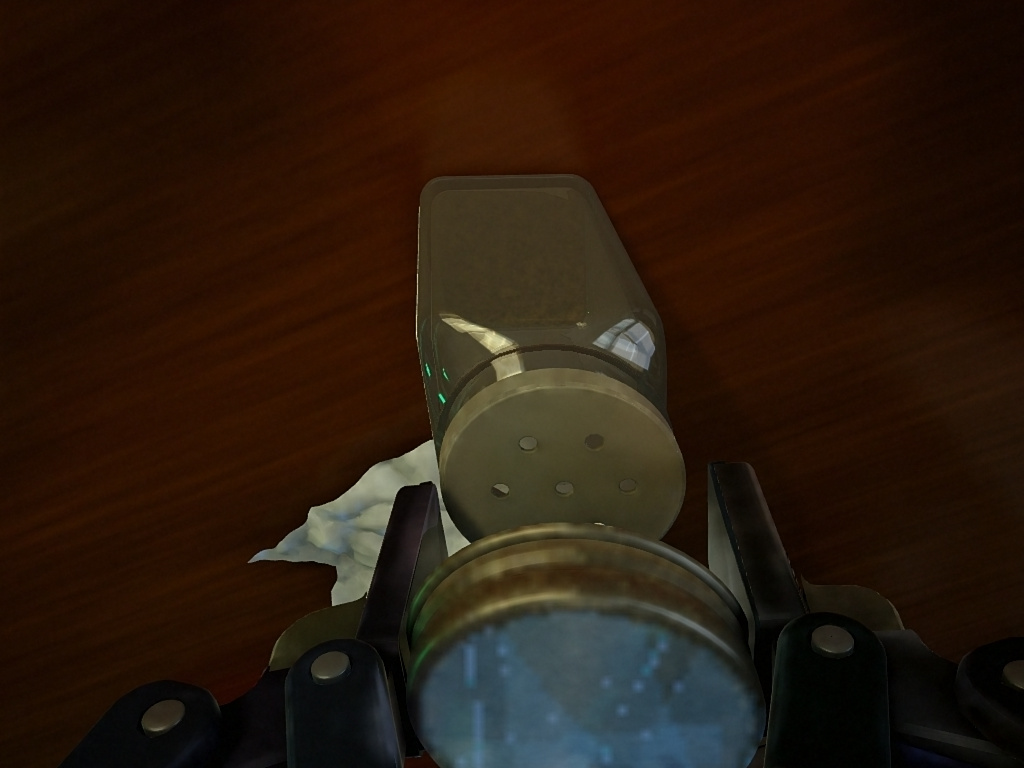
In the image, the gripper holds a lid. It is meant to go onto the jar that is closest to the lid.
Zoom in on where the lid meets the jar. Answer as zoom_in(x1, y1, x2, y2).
zoom_in(330, 148, 950, 768)
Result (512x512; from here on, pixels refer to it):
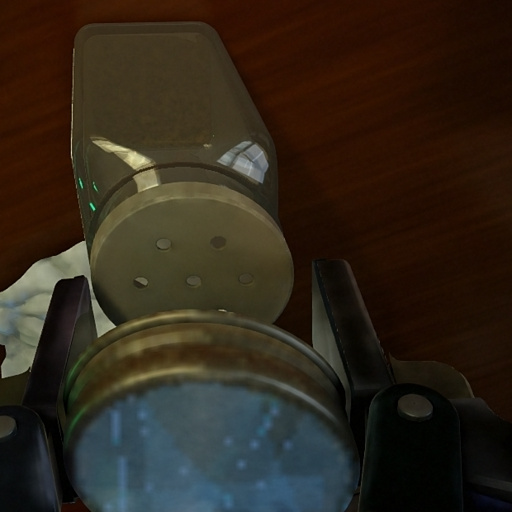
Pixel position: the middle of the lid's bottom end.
(205, 413)
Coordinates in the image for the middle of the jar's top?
(194, 281)
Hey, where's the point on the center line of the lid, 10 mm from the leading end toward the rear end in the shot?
(208, 467)
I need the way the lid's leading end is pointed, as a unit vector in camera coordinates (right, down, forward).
[0.03, -0.56, 0.83]
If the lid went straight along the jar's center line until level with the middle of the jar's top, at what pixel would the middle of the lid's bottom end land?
(184, 280)
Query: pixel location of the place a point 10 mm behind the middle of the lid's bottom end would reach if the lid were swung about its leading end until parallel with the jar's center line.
(214, 466)
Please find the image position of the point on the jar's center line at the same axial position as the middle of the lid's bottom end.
(218, 414)
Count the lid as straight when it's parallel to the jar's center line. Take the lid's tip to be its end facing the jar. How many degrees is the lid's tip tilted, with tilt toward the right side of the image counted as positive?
5.4°
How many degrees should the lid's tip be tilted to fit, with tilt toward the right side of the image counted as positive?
-5.4°
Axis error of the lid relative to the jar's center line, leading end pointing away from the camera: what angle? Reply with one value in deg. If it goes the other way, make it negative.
-0.5
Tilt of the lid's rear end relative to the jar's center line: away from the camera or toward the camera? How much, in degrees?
away, 0.5 deg
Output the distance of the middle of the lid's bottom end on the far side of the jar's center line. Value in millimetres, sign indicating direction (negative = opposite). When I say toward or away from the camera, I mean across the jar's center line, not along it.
-0.6
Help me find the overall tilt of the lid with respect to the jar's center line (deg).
5.4 deg
